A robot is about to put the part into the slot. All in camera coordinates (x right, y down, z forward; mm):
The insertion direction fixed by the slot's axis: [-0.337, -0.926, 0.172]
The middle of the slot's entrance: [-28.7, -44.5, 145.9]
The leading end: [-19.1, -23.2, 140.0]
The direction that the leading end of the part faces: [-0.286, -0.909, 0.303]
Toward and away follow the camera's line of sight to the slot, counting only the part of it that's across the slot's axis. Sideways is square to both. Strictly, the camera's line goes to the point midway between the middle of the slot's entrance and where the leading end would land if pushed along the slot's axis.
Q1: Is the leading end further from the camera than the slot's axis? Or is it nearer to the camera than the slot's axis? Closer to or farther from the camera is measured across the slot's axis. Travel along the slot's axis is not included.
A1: nearer

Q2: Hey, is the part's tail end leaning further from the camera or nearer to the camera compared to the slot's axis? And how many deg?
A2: nearer, 8°

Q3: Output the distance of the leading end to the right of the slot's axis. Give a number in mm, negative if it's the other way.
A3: +1.6
